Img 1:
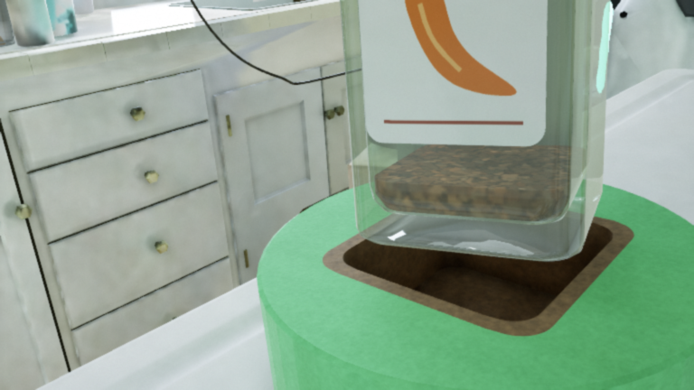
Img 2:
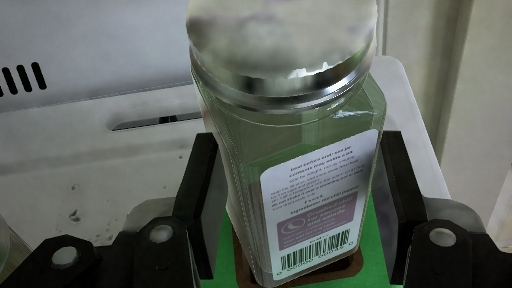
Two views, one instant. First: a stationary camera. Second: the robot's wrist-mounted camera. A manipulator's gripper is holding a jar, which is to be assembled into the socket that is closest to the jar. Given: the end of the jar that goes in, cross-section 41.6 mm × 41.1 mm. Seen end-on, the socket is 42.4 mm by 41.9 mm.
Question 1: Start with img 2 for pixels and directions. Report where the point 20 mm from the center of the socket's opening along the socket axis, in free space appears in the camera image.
(286, 200)
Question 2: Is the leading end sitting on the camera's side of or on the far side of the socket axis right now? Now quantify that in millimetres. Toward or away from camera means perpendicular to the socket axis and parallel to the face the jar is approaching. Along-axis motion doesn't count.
1.9 mm to the camera's side
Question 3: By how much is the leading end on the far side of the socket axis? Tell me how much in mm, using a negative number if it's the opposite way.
-1.9
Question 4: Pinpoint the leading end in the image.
(290, 226)
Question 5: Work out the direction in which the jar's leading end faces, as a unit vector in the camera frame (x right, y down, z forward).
[0.08, 0.59, 0.80]
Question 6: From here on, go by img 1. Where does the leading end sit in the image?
(484, 220)
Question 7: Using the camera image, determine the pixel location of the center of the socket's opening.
(477, 244)
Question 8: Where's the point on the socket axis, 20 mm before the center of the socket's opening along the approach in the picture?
(477, 150)
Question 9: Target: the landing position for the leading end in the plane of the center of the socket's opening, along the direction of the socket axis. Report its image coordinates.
(484, 241)
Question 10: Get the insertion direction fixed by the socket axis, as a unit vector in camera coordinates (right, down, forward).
[0.08, 0.92, 0.38]
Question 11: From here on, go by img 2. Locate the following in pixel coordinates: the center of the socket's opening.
(292, 228)
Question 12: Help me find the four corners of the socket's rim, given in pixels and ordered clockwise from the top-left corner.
(236, 194), (332, 177), (356, 267), (245, 286)
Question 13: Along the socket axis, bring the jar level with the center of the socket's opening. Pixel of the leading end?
(291, 233)
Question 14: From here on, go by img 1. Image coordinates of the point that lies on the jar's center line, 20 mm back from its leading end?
(483, 122)
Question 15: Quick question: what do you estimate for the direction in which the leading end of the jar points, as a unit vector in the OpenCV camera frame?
[0.07, 0.96, 0.27]
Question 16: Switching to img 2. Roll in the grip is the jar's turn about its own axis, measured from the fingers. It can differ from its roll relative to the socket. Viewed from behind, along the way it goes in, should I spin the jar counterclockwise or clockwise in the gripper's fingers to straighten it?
clockwise
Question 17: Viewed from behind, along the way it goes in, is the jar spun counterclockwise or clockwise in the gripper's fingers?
counterclockwise
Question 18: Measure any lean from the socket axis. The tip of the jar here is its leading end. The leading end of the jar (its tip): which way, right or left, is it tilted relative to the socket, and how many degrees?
Left, 4°
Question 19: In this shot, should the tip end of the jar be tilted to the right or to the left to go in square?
It should be tilted to the right.
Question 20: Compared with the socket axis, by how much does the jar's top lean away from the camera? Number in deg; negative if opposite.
-5
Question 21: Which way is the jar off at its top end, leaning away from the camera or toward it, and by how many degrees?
Toward the camera, 5°
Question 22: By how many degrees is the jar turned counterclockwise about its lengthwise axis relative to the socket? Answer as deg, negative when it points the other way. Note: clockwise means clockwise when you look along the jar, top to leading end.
15
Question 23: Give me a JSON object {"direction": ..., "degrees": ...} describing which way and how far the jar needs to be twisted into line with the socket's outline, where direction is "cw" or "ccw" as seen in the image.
{"direction": "cw", "degrees": 15}
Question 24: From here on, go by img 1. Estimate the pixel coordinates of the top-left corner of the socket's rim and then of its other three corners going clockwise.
(330, 260), (447, 190), (621, 229), (524, 329)
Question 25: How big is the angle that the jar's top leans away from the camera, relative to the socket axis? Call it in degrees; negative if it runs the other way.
7
